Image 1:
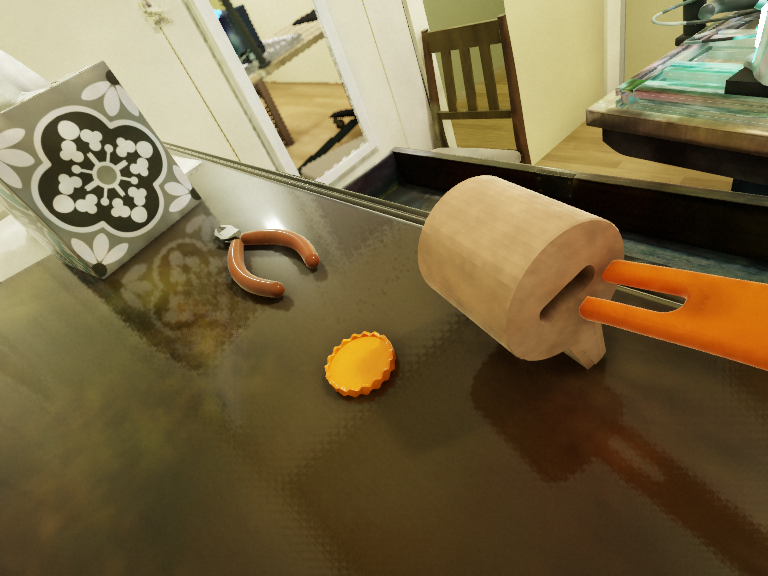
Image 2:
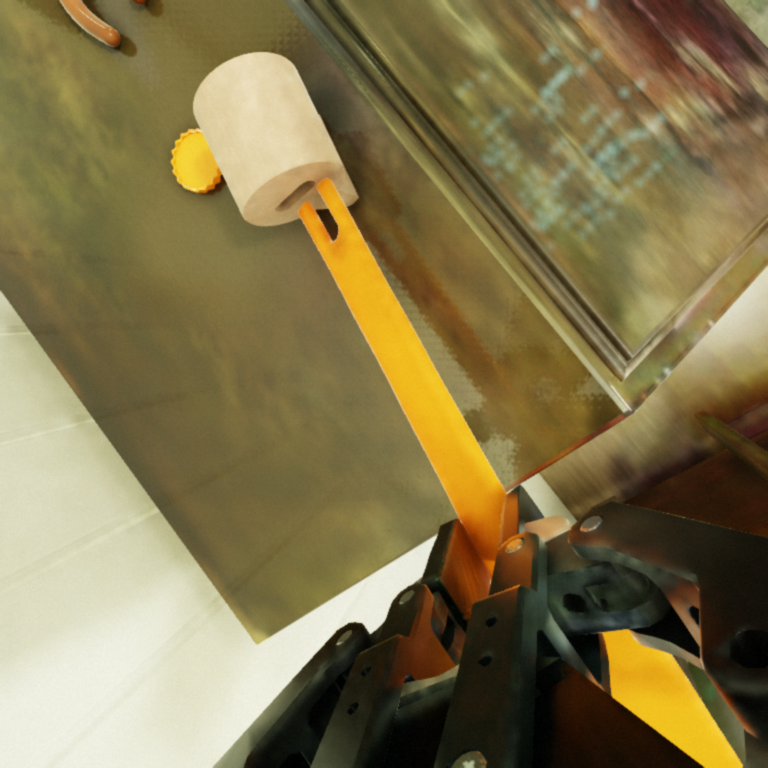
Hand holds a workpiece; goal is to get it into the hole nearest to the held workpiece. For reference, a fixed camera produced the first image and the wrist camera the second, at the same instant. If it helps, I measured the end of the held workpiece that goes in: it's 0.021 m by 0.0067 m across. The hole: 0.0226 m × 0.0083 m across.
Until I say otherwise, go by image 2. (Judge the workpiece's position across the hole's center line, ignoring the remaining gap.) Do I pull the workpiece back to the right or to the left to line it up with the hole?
left

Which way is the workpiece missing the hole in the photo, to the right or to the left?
It's missing it to the right.

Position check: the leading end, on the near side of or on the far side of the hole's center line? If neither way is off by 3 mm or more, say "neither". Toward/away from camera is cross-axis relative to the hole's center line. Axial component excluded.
neither

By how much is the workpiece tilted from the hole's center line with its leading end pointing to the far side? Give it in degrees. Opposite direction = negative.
15

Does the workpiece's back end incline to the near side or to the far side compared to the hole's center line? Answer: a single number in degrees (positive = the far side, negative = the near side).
-15

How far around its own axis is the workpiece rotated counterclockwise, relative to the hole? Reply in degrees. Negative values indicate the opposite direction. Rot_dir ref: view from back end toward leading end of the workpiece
0
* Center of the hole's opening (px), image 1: (567, 295)
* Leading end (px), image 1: (596, 288)
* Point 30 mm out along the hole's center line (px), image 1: (663, 351)
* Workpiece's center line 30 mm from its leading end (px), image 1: (709, 312)
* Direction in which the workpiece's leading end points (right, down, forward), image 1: [-0.48, -0.19, 0.86]
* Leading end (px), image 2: (313, 194)
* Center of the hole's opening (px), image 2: (295, 196)
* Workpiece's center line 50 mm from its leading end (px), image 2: (366, 289)
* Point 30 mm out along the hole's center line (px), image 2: (325, 260)
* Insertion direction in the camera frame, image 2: [-0.43, -0.90, -0.01]
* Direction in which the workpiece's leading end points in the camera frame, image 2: [-0.45, -0.85, 0.25]
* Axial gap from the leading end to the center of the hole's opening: 3.5 mm
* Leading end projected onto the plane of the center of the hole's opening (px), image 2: (309, 187)
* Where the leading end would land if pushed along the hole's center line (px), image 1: (586, 282)
